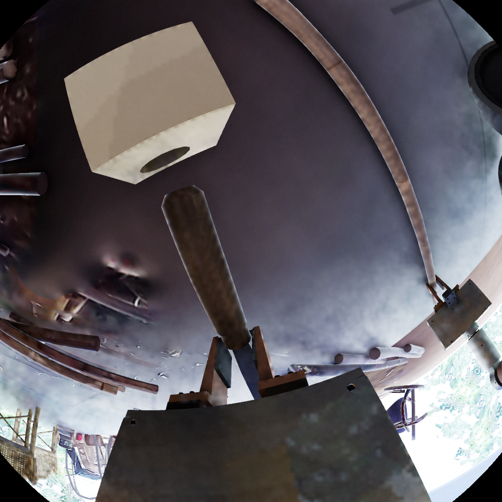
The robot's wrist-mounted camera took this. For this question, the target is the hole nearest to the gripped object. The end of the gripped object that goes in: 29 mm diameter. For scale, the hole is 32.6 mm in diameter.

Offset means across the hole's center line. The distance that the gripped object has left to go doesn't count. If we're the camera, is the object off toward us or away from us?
away from us
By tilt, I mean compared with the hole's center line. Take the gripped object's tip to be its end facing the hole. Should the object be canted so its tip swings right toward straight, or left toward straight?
Left
